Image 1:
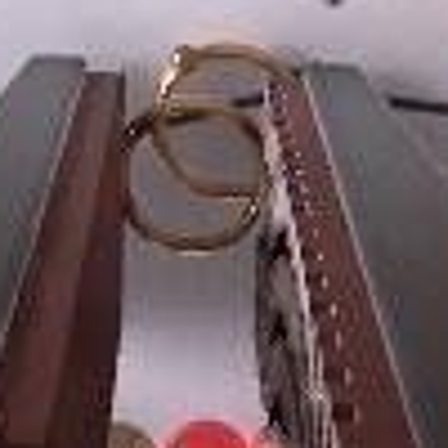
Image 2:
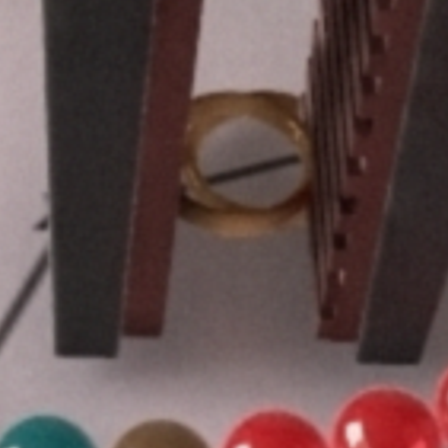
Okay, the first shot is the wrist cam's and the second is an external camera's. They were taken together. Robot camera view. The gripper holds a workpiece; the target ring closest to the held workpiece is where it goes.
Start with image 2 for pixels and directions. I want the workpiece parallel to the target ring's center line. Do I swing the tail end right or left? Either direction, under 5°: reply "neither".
neither
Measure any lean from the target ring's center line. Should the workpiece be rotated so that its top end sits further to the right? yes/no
no
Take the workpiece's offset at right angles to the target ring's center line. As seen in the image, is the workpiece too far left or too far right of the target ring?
Too far left
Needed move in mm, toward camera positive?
-3.8 mm
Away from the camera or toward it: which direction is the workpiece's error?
Toward the camera.
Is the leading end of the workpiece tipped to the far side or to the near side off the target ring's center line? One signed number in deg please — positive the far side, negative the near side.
0
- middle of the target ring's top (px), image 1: (225,120)
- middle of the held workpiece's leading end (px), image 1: (196,169)
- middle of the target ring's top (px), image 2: (261,146)
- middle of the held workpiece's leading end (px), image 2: (237,171)
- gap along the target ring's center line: 1.6 mm
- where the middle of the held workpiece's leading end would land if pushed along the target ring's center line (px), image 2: (236,185)
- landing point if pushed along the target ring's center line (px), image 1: (198,164)
